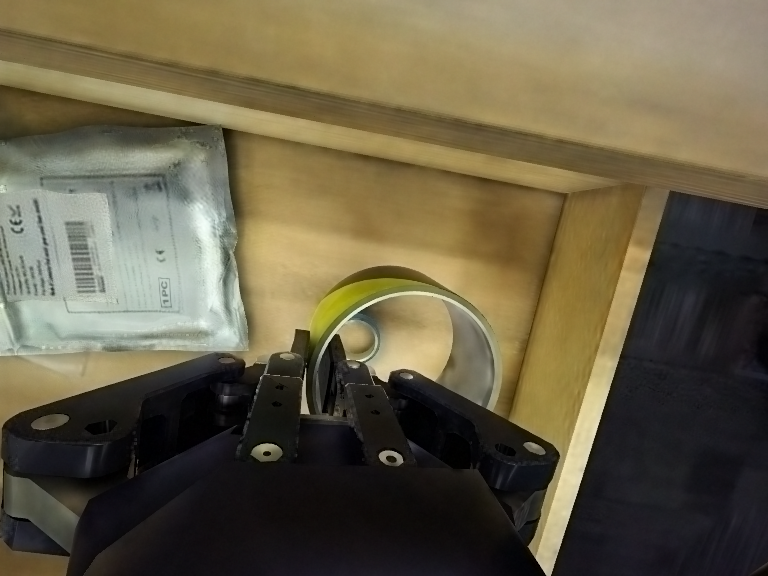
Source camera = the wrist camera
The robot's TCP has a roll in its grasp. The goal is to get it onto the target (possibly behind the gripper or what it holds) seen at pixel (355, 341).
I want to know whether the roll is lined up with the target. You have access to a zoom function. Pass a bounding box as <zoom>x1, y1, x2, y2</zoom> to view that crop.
<zoom>280, 200, 550, 470</zoom>
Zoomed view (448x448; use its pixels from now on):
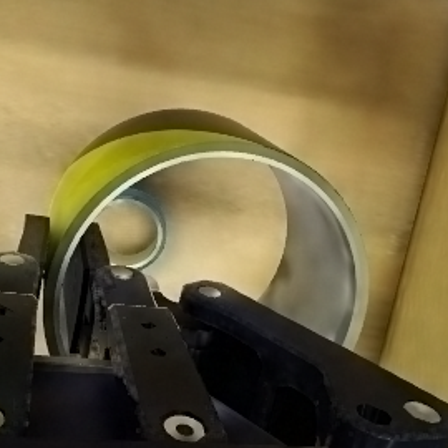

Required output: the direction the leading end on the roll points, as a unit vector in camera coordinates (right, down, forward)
[-0.18, -0.20, 0.96]

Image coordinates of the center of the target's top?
(125, 234)

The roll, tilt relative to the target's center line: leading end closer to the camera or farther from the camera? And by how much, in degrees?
0°

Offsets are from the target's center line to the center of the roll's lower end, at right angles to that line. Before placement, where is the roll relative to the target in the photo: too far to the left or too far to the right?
It's too far to the right.

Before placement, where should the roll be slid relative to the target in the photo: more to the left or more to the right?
It should be slid more to the left.

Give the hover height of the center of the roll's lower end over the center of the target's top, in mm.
49.7 mm

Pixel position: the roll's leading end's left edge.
(45, 230)

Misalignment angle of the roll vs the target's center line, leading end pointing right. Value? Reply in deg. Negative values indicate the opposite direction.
-10

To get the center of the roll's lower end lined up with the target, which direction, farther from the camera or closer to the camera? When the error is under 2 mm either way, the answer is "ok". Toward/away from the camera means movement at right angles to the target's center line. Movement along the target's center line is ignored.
Farther

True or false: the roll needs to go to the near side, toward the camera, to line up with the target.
False

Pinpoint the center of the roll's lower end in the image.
(176, 235)

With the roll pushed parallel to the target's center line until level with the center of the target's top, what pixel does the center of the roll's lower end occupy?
(174, 196)

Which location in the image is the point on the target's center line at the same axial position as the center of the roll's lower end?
(115, 282)

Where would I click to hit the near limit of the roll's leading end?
(190, 108)

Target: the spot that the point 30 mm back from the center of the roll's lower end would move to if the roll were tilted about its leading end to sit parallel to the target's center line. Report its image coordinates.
(177, 269)
